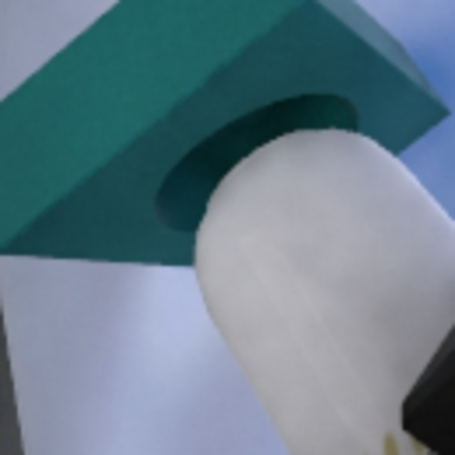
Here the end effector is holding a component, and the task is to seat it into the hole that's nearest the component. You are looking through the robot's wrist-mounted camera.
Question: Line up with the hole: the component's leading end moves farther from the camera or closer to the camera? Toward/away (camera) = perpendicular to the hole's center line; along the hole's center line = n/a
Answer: Farther
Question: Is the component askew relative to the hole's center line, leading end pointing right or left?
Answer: Left
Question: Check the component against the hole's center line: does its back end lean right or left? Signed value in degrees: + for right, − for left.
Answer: +7
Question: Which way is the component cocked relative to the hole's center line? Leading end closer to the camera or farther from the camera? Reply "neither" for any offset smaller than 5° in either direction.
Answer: neither
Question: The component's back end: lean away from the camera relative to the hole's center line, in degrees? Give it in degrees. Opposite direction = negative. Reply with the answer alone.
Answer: -1
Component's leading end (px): (269, 180)
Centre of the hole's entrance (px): (263, 166)
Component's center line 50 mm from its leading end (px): (380, 332)
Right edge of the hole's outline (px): (358, 114)
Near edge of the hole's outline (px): (237, 117)
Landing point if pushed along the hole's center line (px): (256, 156)
